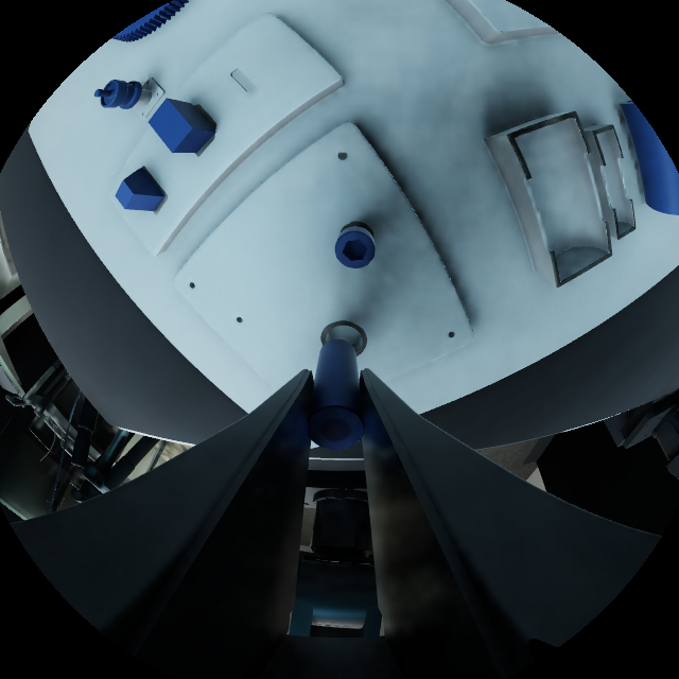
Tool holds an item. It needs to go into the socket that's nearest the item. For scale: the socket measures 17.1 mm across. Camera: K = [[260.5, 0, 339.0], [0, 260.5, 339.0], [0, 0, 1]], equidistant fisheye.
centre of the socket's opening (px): (344, 340)
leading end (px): (337, 356)
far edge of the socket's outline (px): (342, 354)
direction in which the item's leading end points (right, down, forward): [0.00, -0.34, 0.94]
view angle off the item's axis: 24 degrees
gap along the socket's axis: 11.9 mm
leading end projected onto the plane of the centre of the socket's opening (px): (340, 340)
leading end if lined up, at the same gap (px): (342, 356)
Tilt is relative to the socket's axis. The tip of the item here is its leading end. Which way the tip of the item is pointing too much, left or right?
It points too much to the left.
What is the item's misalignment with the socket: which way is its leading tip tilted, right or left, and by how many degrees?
Left, 3 degrees
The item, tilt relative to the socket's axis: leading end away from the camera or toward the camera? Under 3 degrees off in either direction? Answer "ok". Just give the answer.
away
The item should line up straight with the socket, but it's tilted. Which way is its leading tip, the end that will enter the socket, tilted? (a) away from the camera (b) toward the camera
a
